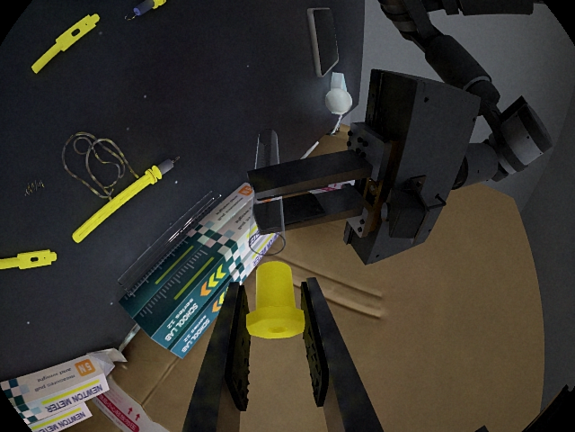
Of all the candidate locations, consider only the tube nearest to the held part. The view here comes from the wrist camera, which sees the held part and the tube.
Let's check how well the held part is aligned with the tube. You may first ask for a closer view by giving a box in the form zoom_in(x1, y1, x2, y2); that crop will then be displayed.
zoom_in(210, 200, 350, 340)
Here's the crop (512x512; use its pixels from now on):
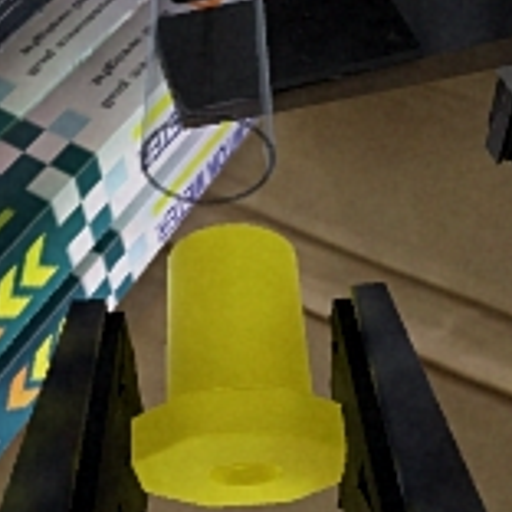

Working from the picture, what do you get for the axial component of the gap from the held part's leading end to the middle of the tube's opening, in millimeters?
16.4 mm

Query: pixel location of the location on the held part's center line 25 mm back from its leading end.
x=242, y=445

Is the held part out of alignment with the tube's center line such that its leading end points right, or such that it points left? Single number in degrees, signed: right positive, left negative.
-1

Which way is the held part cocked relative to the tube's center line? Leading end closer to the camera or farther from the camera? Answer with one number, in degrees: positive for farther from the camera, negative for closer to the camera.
-1

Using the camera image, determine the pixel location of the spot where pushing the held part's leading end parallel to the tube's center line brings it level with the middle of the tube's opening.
x=228, y=162

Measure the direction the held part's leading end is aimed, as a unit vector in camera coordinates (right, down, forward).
[-0.08, -0.68, 0.73]

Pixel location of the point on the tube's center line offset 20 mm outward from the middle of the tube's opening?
x=209, y=284
